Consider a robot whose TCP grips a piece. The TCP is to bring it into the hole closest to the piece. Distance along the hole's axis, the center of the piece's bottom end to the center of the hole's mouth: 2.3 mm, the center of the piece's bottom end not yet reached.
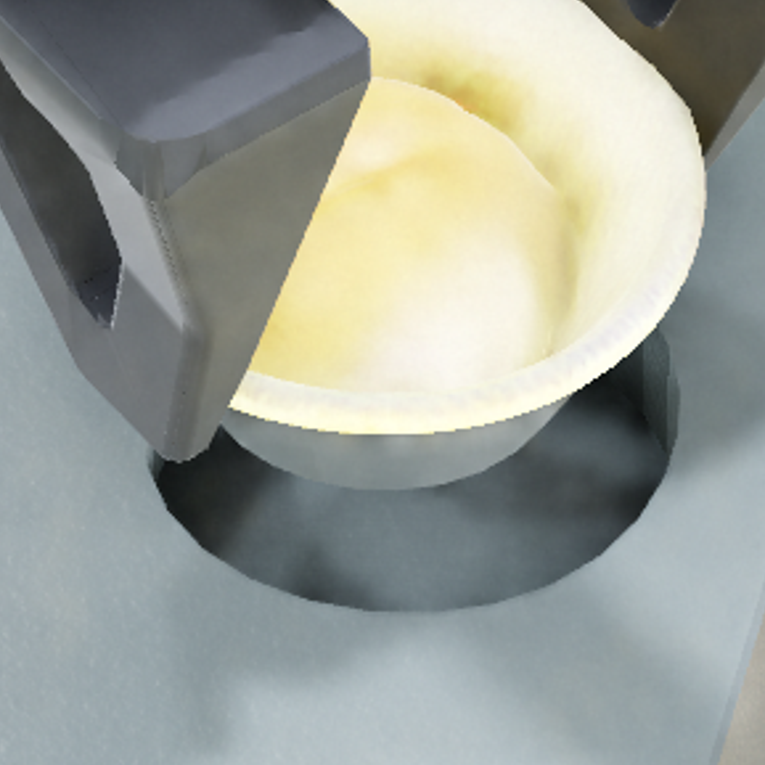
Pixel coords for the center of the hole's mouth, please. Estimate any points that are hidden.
(408, 405)
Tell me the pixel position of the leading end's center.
(382, 352)
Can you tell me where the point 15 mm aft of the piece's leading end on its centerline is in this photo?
(383, 232)
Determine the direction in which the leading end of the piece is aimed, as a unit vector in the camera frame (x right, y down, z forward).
[-0.02, 0.66, 0.75]
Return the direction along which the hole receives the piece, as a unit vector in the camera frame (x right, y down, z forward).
[0.00, 0.67, 0.74]
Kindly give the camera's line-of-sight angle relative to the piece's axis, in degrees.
41.9
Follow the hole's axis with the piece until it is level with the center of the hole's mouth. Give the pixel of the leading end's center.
(382, 370)
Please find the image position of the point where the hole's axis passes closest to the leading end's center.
(407, 388)
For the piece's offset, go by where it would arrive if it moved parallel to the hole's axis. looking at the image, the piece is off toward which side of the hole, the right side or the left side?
the left side
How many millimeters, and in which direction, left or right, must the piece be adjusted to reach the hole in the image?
2.2 mm, right
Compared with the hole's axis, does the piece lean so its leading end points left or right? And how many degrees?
0.9 degrees left
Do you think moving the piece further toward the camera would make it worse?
No
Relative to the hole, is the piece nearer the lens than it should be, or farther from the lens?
Farther
